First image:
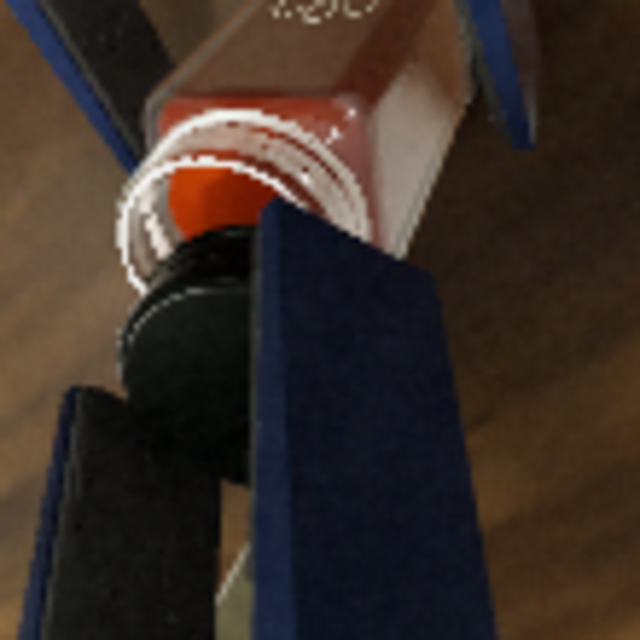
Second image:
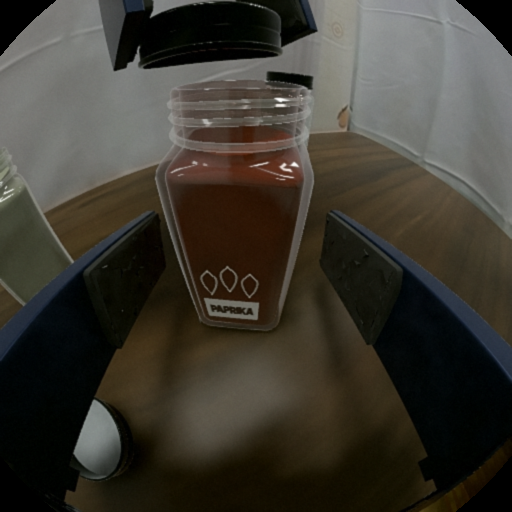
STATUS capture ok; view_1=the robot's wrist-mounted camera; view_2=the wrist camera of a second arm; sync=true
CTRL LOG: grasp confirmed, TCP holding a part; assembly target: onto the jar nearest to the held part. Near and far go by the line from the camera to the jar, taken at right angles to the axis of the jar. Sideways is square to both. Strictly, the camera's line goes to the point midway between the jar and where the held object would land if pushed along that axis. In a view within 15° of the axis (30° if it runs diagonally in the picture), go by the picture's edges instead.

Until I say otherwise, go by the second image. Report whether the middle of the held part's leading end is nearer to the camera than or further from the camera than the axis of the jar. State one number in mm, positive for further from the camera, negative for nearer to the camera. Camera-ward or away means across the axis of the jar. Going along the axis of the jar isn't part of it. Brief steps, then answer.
The second image: leading end at [210, 57], jar at [239, 82]
The first image: leading end at [275, 340], jar at [223, 258]
Let g be the gap along the axis, d the offset away from the second image's camera, and s the offset to the right in the second image
s ≈ -7.9 mm
In the second image it looks 8.6 mm out along the axis: 1.0 g + 0.07 d = 8.6
In the first image it looks 13.1 mm across the axis (right is positive): 0.75 d - 0.67 s = 13.1
Solving: g = 7.9 mm, d = 10.4 mm
Answer: 10.4

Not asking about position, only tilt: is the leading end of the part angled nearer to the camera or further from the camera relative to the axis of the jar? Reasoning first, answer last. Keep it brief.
Leading end at [210, 57]
10 mm back along its center line: [209, 27]
If it were straight, that would be at [210, 27]
The difference has a component of 0.2 px further from the camera
At about 0.57 px/mm, that's 0.2 / 0.57 = 0.4 mm
Its tail end leans asin(0.4 / 10) = 2° that way, so its leading end points nearer to the camera
Answer: Nearer

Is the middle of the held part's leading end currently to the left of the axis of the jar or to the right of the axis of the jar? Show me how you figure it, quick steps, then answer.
Leading end at [210, 57], jar at [239, 82]
Gap along the axis ≈ 8.0 mm
Pushed straight on, it lands at [210, 81]
Its miss has a component of 28.7 px to the left
Scale that way ≈ 3.61 px/mm
Offset = 28.7 / 3.61 = 8.0 mm
Answer: Left
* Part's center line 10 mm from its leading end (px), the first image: [255, 382]
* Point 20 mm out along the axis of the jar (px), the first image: [172, 332]
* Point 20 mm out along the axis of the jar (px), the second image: [241, 13]
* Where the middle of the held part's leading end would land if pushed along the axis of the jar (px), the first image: [292, 310]
